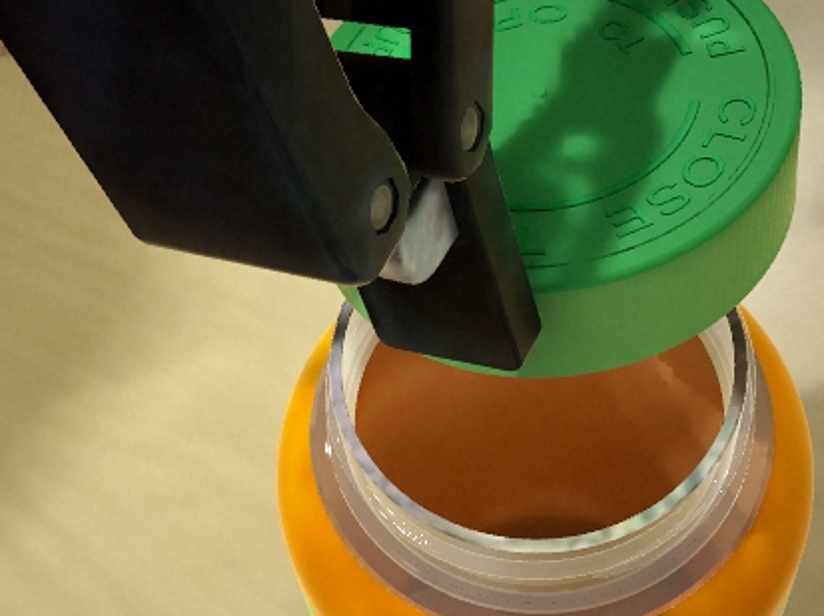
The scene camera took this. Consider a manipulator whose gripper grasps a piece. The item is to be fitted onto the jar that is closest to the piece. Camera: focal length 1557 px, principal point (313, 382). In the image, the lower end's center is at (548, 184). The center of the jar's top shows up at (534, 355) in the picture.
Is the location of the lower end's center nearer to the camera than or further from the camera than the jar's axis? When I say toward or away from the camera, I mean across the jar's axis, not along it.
Further
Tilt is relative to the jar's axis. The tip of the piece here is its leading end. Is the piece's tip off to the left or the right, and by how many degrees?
The right, 4°
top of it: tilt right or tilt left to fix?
right
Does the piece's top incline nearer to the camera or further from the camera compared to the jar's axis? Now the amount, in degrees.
9 degrees further
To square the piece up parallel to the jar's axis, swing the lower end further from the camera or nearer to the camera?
Further
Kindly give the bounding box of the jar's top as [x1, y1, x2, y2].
[329, 181, 751, 550]
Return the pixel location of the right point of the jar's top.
(751, 351)
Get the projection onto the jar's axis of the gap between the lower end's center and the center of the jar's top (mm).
11.5
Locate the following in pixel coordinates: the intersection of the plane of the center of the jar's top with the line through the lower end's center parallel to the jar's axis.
(549, 225)
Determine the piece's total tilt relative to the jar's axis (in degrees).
10
